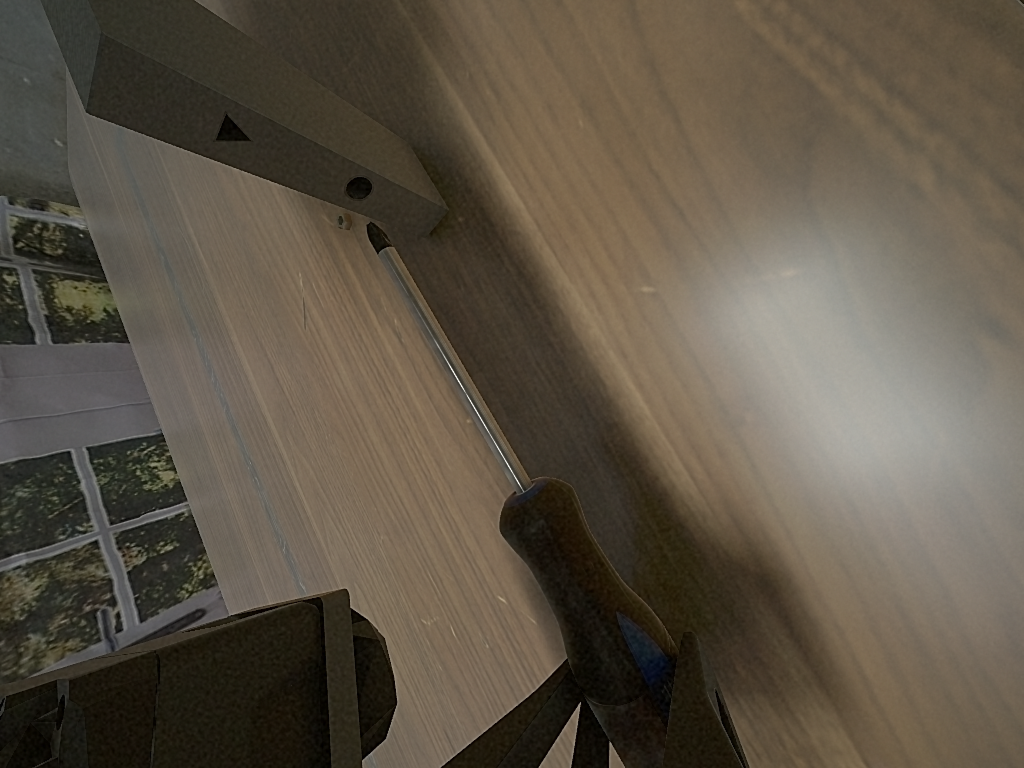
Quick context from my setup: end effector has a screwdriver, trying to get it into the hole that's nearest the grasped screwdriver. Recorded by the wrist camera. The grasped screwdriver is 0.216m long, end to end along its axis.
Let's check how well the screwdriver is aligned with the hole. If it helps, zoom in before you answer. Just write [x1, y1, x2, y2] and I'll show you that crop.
[250, 100, 430, 280]
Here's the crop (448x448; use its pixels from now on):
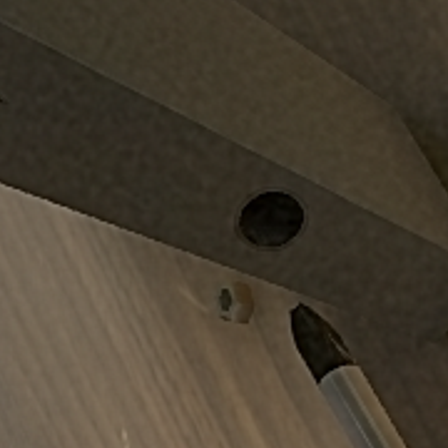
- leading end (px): (299, 309)
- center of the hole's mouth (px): (272, 220)
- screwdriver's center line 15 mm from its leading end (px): (355, 405)
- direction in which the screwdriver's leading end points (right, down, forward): [-0.50, -0.86, 0.01]
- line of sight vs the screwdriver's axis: 58.7°
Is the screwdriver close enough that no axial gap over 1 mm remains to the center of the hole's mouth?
no
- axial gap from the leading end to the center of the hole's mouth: 19.8 mm
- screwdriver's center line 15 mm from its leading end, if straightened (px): (348, 397)
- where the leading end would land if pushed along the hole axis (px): (237, 198)
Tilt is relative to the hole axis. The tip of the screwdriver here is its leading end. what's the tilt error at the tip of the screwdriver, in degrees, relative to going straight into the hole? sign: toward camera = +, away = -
+9.1°
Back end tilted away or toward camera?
away
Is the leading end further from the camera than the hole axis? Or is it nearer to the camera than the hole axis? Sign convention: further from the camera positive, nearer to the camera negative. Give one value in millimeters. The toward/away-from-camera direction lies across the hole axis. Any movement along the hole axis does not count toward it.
-5.6
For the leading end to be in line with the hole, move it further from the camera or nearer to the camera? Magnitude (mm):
further, 5.6 mm
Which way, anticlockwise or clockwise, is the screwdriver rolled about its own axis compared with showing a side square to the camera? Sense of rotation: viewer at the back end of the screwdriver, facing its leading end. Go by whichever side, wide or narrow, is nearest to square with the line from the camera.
anticlockwise
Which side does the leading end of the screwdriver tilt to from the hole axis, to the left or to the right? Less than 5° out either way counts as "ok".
ok
